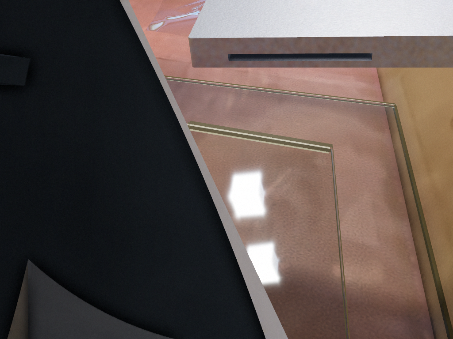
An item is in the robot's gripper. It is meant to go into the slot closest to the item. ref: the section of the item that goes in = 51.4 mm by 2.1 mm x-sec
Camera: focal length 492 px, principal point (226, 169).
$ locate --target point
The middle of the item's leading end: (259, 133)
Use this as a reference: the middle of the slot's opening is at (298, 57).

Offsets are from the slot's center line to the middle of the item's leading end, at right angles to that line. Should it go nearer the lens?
Yes
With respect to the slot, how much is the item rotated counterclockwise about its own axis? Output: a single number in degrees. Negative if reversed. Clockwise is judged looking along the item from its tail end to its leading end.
-10
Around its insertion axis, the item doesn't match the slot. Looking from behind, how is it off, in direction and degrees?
Clockwise by 10°
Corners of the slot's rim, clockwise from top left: (227, 53), (372, 53), (371, 60), (228, 61)
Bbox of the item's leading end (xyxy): [188, 120, 332, 146]
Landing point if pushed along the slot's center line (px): (267, 91)
